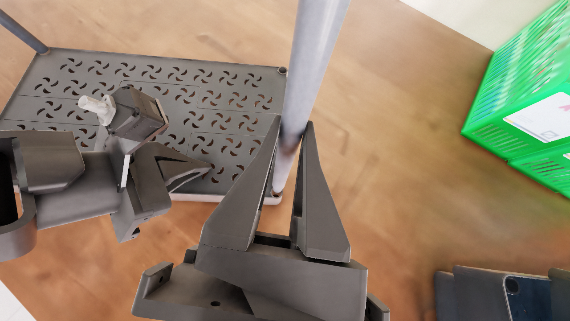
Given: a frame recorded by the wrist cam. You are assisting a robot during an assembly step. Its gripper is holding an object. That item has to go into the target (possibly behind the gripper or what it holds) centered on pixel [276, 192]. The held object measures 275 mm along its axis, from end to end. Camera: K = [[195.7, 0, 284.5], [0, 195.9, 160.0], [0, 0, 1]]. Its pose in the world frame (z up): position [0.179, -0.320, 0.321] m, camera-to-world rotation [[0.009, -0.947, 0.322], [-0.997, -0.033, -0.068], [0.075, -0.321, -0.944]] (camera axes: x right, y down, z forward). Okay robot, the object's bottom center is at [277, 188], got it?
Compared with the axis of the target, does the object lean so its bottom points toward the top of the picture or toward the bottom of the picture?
Down

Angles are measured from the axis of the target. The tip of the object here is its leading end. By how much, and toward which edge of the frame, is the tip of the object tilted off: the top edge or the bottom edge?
5° toward the bottom edge

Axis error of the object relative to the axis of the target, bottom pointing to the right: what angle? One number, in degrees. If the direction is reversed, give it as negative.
-1

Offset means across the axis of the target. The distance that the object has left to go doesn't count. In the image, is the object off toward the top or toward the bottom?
Top

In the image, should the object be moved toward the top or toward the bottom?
Bottom

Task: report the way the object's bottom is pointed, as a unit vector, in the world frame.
[-0.08, 0.03, -1.00]

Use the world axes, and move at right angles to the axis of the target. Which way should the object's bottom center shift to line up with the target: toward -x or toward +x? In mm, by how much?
5.4 mm -x

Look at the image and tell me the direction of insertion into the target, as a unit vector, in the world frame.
[0.00, 0.00, -1.00]

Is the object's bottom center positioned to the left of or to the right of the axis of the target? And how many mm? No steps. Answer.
0.9 mm right
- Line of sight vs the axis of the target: 10 deg

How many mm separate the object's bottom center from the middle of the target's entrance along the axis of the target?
Unclear when looking along the axis: about 0 to 10 mm. A side view would help.
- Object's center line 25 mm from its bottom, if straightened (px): [278, 184]
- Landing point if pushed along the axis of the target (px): [277, 188]
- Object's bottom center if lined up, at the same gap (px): [276, 192]
